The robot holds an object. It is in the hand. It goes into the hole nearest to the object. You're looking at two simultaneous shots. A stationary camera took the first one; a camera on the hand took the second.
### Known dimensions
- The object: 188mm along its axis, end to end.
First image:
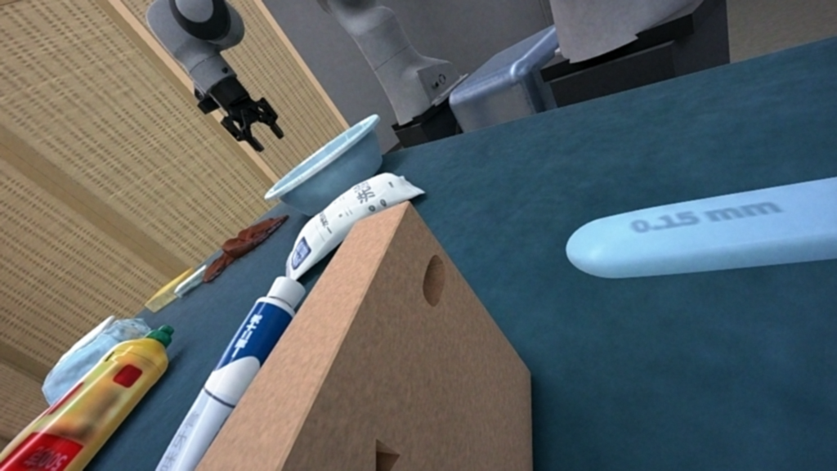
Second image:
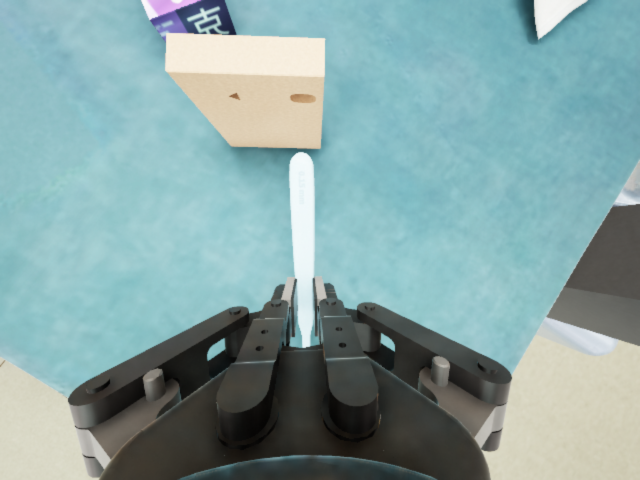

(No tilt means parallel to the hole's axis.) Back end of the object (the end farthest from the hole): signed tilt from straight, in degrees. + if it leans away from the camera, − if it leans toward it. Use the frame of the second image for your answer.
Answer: 9.6°
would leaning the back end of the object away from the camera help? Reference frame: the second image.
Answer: no
